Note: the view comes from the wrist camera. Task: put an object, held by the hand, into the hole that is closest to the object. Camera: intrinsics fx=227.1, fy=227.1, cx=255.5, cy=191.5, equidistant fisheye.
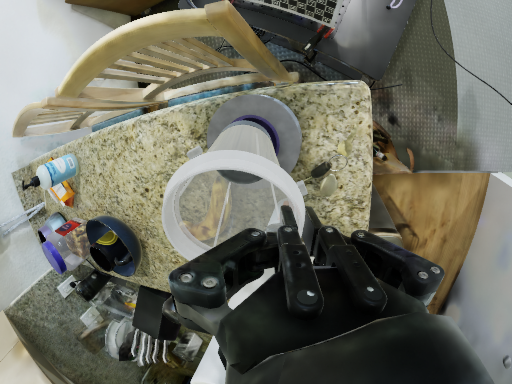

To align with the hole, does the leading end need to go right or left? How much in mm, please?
2.2 mm left

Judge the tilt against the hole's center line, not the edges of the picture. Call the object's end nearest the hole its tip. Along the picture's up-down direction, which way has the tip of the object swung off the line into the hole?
Upward

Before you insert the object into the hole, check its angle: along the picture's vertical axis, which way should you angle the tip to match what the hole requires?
Down

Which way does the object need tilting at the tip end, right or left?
Right

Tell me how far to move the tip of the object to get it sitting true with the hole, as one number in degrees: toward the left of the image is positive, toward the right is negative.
-14°

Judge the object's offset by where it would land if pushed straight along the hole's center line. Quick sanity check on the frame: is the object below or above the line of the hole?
Above

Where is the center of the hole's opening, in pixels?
(250, 143)

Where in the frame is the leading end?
(244, 146)

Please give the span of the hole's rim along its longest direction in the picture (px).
52

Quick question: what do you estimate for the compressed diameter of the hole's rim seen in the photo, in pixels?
49

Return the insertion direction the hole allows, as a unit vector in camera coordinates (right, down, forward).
[0.26, -0.40, 0.88]

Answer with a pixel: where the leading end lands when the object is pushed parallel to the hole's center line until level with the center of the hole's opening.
(252, 141)
